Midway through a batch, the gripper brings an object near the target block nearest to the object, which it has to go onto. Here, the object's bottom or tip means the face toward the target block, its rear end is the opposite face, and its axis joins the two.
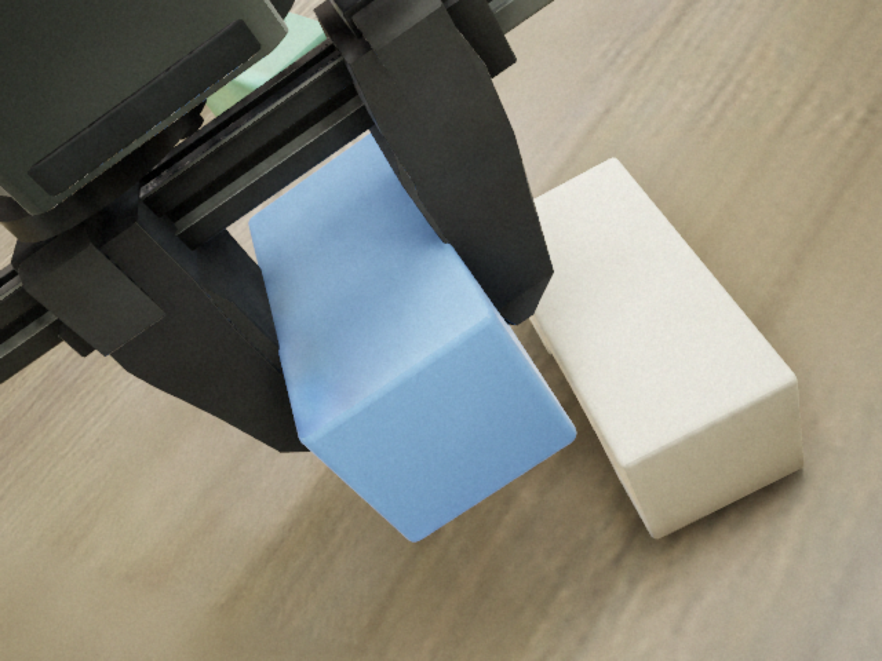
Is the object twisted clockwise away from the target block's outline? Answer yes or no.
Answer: No
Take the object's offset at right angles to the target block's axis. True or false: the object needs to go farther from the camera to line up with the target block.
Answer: True
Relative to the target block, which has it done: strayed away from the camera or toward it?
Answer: toward
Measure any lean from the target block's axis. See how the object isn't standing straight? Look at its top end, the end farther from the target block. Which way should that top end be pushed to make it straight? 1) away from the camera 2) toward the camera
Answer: 2
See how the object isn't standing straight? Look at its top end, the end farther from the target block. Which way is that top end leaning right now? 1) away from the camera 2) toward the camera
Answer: 1
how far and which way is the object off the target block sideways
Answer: 33.7 mm left
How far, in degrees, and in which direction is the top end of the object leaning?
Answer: 6° to the left
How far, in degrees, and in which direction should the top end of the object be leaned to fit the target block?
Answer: 6° to the right
